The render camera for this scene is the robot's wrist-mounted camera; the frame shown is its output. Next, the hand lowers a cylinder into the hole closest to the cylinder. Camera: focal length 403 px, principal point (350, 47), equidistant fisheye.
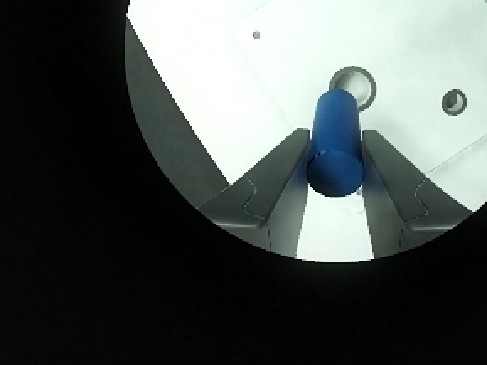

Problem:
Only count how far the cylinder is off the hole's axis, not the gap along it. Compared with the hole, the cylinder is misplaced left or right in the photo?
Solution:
Left

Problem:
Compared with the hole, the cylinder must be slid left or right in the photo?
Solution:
Right

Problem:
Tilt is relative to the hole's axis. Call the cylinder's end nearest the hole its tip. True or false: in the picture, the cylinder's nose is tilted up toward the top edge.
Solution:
True

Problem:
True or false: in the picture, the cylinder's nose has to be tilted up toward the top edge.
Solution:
False

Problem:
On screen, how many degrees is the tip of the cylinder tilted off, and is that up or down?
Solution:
11.1°, up

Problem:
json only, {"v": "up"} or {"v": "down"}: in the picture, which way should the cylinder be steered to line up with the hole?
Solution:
{"v": "up"}

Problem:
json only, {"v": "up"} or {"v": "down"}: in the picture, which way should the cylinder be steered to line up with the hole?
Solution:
{"v": "up"}

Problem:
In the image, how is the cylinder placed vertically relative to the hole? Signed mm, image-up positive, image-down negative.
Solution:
-2.3 mm
